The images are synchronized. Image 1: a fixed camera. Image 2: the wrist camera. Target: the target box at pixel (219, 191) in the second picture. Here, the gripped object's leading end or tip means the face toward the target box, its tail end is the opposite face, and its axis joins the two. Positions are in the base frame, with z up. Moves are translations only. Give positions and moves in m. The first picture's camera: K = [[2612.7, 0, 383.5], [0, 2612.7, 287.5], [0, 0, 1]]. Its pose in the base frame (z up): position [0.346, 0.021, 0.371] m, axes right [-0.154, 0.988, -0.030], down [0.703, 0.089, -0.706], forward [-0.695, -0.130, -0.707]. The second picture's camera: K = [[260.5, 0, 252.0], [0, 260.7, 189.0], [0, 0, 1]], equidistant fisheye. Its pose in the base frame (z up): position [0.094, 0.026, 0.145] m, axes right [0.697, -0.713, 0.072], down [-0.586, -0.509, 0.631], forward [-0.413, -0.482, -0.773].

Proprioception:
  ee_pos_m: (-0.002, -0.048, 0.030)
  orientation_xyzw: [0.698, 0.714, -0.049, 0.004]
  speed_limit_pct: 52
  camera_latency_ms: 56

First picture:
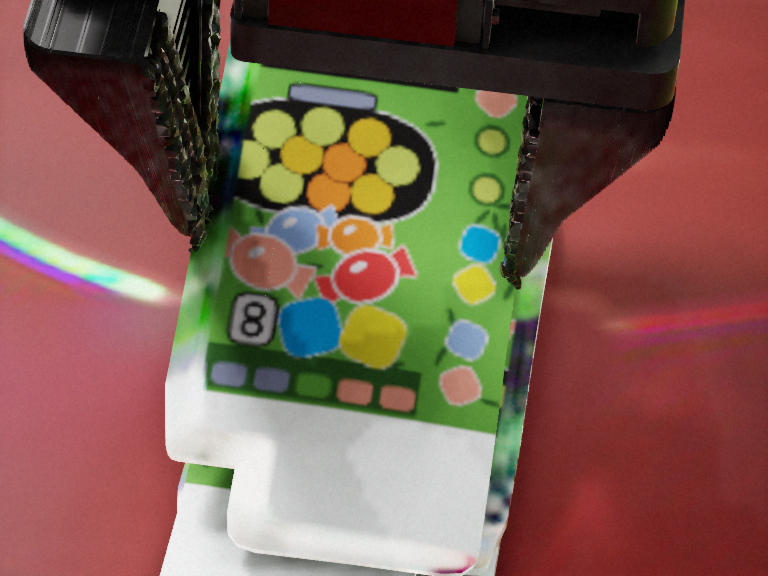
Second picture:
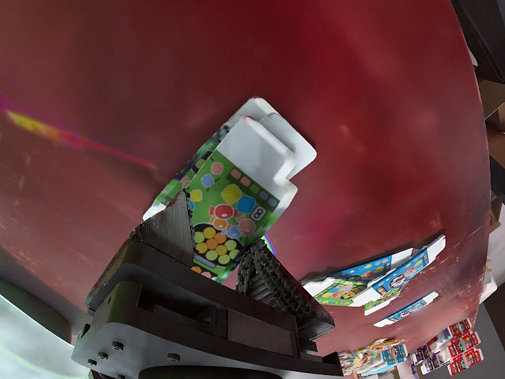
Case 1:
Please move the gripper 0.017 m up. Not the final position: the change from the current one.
(0.000, 0.000, 0.017)
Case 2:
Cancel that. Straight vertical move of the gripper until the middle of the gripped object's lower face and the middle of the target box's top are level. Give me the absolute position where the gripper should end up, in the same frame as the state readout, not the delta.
(-0.002, -0.048, 0.003)
